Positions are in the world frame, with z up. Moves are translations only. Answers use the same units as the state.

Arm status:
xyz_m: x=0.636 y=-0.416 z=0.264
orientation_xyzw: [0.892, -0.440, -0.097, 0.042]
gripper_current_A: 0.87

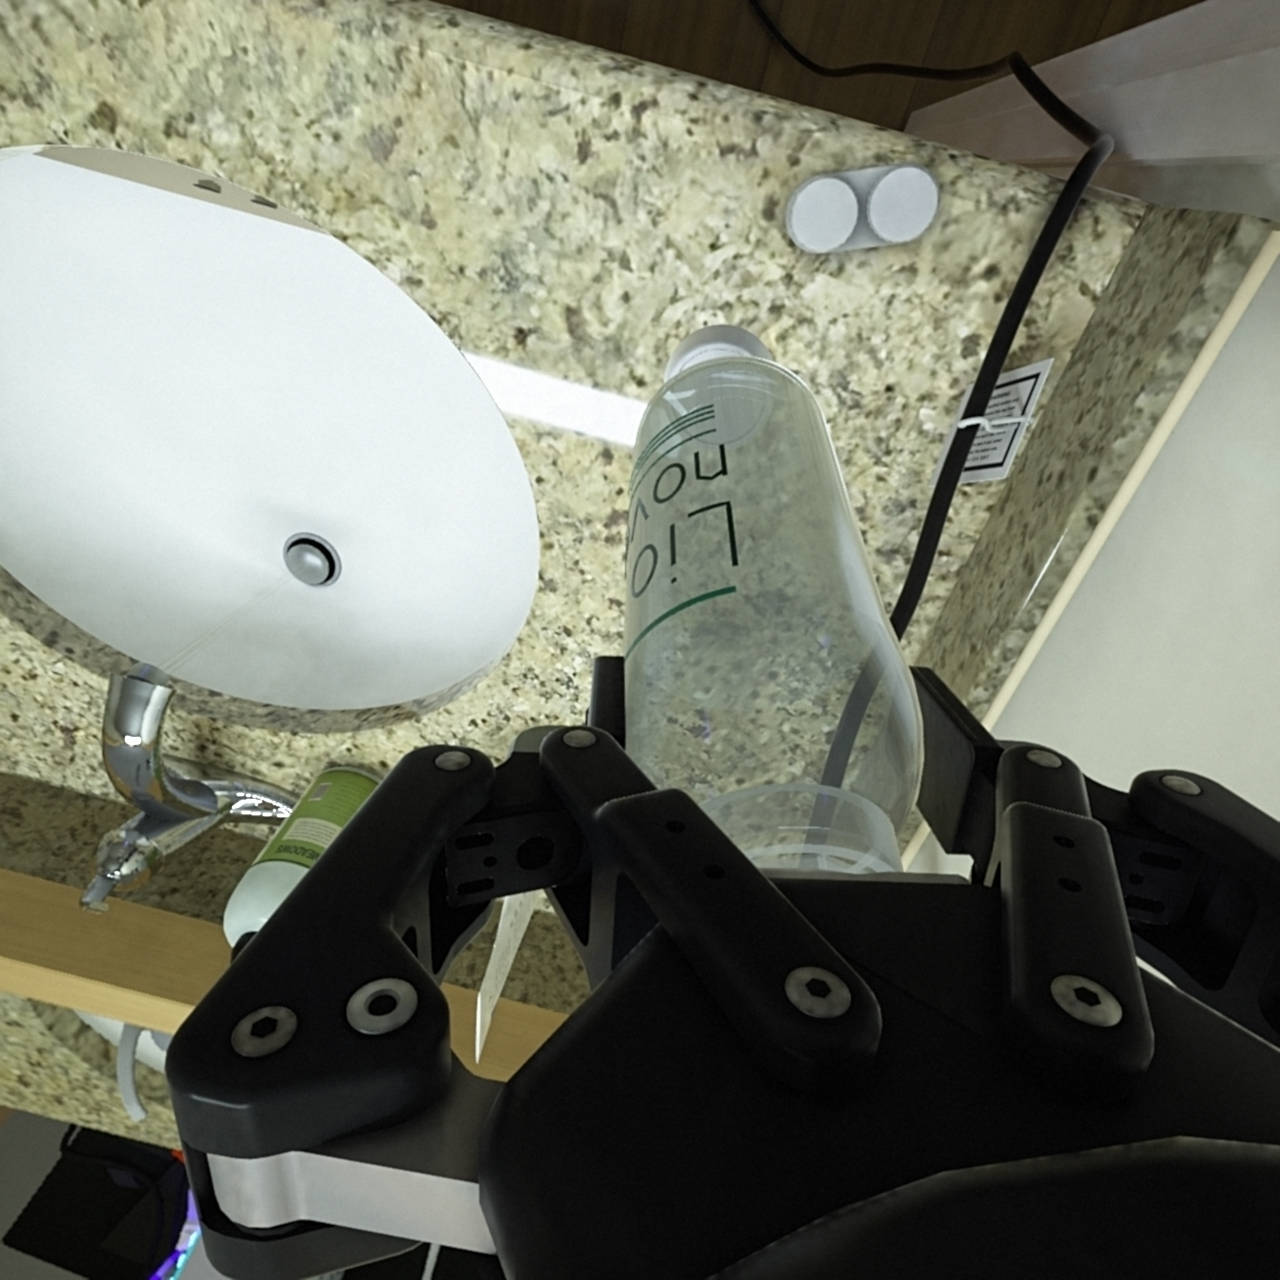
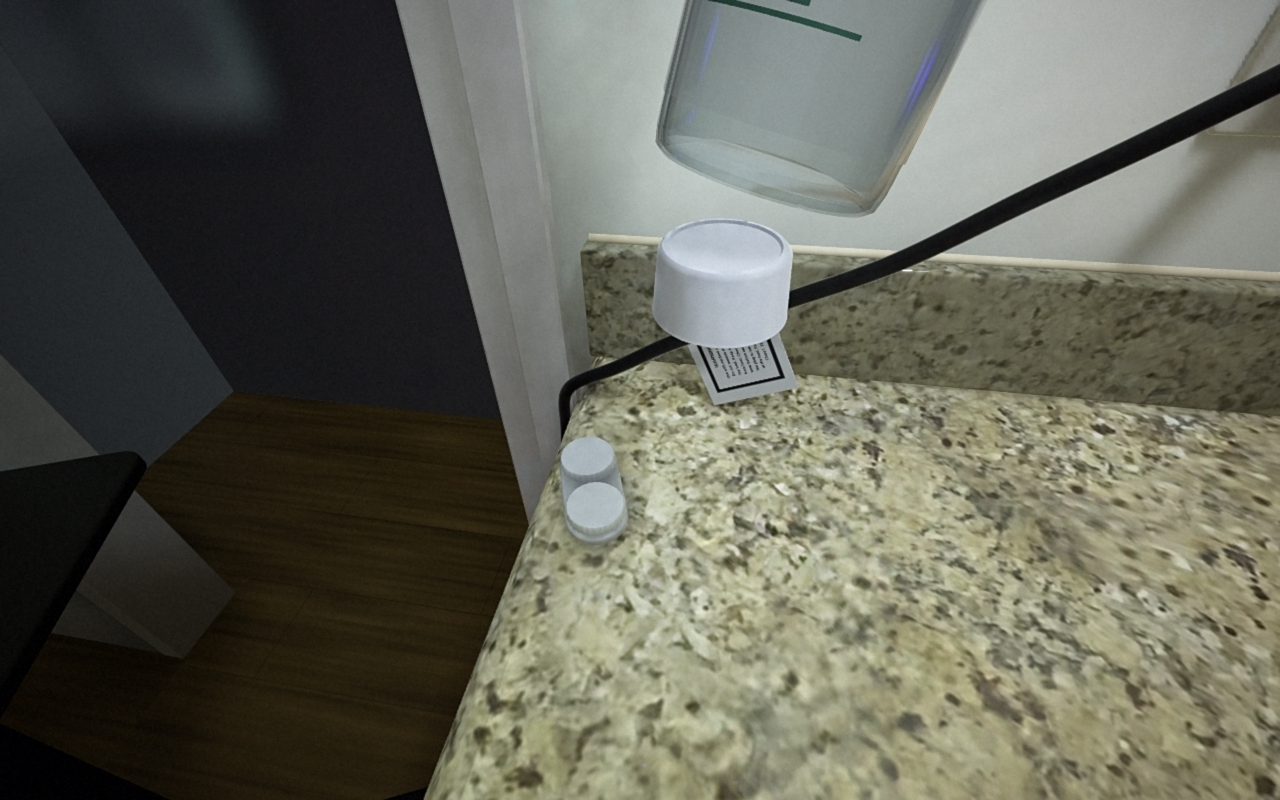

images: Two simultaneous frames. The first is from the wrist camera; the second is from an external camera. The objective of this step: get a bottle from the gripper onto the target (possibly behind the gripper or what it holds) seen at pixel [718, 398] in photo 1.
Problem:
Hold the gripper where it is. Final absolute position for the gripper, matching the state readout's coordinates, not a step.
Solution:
x=0.636 y=-0.416 z=0.264
